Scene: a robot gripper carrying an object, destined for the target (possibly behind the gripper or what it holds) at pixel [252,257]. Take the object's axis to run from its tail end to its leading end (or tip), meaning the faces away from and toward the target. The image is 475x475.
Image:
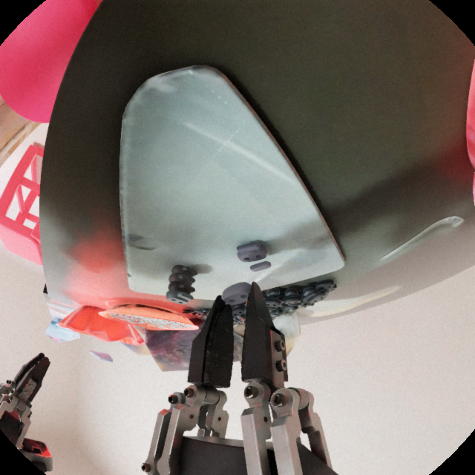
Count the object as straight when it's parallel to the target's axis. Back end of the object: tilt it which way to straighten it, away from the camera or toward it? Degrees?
Away from the camera, 14°
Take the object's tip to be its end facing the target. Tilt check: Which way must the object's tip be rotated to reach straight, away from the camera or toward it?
The tip must be rotated 14° toward the camera.
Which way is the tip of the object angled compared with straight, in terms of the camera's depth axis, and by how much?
Away from the camera, 14°
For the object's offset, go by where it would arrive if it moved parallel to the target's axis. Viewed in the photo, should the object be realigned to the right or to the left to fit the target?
Right
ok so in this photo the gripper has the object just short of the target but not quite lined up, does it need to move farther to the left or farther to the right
farther to the right
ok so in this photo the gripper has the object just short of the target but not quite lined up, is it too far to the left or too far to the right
too far to the left
